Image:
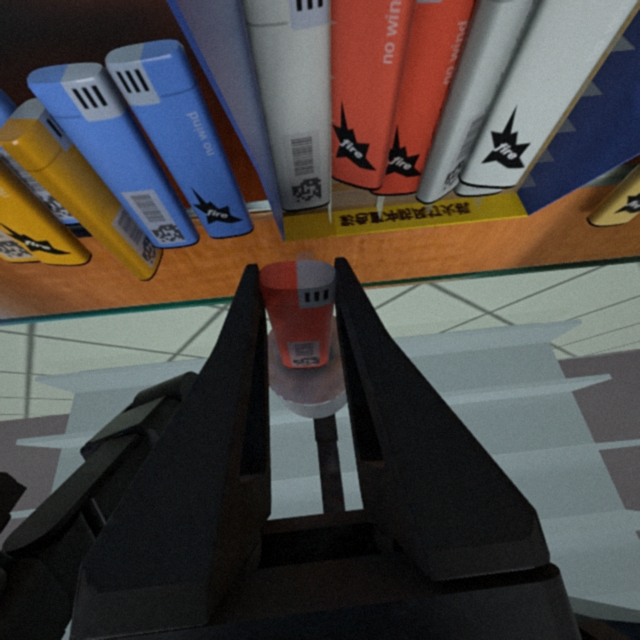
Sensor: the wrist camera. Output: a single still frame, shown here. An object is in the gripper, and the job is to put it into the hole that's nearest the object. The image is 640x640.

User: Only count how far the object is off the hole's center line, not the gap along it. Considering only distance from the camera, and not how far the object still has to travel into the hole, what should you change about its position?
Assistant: Move it farther from the camera
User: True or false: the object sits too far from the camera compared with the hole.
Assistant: False
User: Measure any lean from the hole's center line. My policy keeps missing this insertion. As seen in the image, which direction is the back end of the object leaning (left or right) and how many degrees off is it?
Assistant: Right, 3 degrees
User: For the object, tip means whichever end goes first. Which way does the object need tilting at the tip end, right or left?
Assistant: Right
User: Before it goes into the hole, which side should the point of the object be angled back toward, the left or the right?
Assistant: It should be angled back toward the right.
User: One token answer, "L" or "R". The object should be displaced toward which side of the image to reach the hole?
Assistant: R
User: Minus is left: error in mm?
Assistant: -2.9 mm
